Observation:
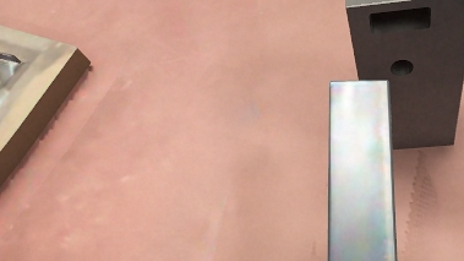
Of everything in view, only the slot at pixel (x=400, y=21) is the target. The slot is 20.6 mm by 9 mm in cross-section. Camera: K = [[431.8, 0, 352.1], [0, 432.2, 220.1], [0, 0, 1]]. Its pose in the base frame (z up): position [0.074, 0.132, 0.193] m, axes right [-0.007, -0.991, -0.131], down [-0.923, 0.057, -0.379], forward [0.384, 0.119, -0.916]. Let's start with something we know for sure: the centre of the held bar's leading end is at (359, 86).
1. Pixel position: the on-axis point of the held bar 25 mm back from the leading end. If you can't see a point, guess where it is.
(360, 154)
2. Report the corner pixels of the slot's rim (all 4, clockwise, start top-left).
(368, 13), (431, 6), (430, 28), (371, 34)
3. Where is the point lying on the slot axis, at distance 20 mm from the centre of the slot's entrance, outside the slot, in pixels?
(403, 67)
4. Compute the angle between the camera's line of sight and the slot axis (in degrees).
43 degrees
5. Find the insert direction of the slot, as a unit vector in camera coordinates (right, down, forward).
[-0.01, -0.92, 0.38]
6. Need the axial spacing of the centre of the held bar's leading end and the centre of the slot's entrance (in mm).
23.3 mm
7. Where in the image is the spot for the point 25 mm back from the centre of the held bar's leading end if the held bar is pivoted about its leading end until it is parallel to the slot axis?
(360, 151)
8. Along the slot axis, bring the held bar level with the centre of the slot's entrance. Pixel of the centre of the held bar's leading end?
(358, 32)
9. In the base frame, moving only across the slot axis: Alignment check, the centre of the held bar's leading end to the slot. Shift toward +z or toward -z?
+z
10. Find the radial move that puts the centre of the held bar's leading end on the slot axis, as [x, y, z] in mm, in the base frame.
[0.0, -14.6, 3.0]
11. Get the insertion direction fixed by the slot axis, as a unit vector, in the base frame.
[1.00, 0.00, 0.00]
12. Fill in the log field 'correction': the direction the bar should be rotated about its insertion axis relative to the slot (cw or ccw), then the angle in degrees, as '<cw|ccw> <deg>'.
ccw 7
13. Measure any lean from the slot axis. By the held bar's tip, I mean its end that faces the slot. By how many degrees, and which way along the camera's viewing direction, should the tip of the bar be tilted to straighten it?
4° away from the camera
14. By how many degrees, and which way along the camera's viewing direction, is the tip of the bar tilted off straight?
4° toward the camera
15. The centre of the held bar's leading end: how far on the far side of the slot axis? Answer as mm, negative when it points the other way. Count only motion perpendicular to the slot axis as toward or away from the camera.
3.6
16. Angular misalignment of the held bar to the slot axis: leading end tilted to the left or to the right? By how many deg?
0 degrees
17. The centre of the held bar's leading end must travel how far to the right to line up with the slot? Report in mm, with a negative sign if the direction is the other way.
14.4
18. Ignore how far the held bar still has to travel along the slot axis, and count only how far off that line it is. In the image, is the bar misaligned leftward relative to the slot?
Yes
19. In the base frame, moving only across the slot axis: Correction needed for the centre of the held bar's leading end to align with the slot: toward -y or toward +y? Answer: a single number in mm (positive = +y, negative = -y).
-14.6
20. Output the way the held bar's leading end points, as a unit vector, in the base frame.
[1.00, -0.01, 0.07]
